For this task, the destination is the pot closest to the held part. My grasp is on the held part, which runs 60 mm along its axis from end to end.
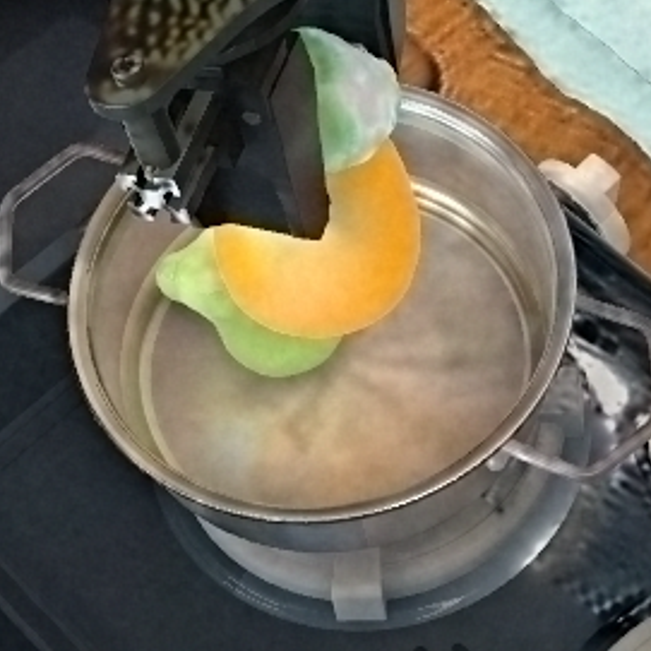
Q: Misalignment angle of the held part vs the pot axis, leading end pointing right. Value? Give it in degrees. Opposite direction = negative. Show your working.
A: Leading end at (318, 263)
10 mm back along its center line: (317, 231)
If it were straight, that would be at (312, 236)
The difference has a component of 5.3 px right
At about 5.31 px/mm, that's 5.3 / 5.31 = 1.0 mm
Its back end leans asin(1.0 / 10) = 6° that way, so its leading end points left
Answer: -6
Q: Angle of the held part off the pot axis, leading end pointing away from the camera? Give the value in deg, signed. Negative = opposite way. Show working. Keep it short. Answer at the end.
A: If it were straight, the held part would be seen about 32° from end-on
It's seen about 37° from end-on
Its back end leans 37 - 32 = 5° away from the camera, so its leading end points toward the camera
Answer: -5
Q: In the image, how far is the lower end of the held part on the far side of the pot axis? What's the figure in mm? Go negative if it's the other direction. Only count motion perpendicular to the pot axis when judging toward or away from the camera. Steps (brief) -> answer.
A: Leading end at (318, 263), pot at (319, 287)
Gap along the axis ≈ 9.4 mm
Pushed straight in, it lands at (324, 288)
Its miss has a component of 2.1 px toward the camera
Scale that way ≈ 4.4 px/mm
Offset = 2.1 / 4.4 = 0.5 mm
Answer: -0.5
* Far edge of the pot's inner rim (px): (275, 94)
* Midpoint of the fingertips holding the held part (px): (311, 144)
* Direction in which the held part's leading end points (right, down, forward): [0.01, 0.66, 0.75]
